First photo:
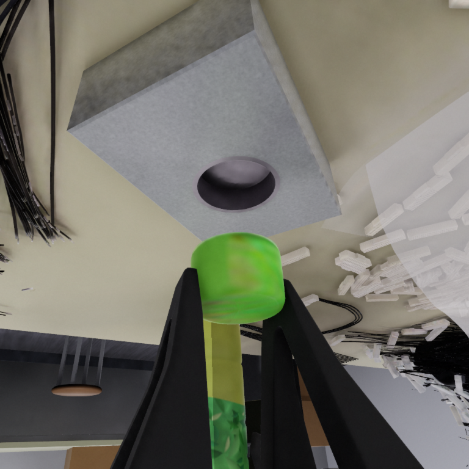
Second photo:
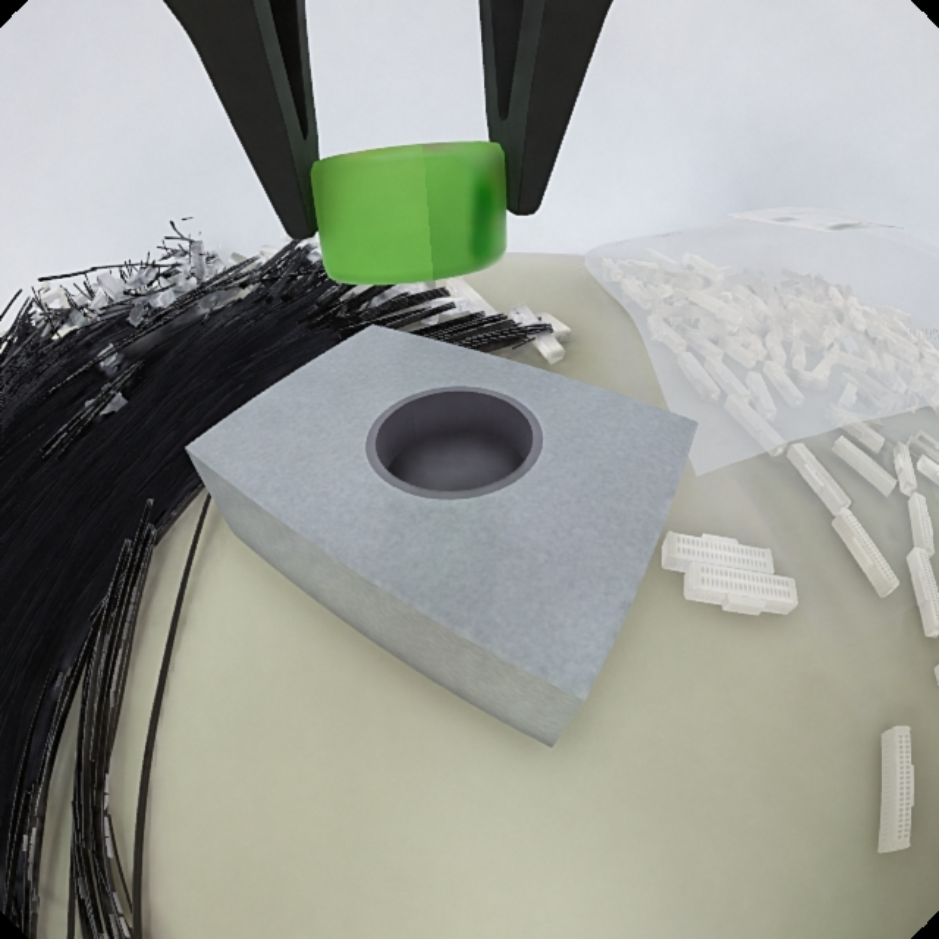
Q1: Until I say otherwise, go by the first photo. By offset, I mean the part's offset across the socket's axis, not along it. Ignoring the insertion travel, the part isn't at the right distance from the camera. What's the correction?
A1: Move it farther from the camera.
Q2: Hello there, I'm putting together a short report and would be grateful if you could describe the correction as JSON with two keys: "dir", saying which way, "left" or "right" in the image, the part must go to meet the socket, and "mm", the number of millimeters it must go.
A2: {"dir": "right", "mm": 2}
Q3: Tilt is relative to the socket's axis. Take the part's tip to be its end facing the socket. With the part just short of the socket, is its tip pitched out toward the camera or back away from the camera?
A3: Back away from the camera
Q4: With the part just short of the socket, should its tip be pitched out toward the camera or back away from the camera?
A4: Out toward the camera
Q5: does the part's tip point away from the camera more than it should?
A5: yes
